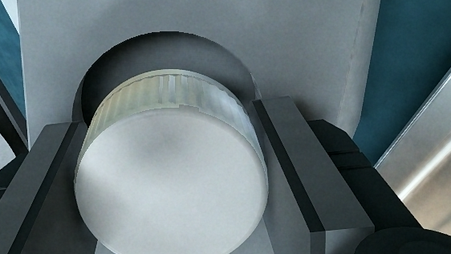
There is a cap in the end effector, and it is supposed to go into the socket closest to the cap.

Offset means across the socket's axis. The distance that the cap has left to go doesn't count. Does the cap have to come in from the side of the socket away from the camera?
Yes

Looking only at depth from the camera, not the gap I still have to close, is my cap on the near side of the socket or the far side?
It's on the far side.

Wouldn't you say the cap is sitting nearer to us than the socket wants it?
No
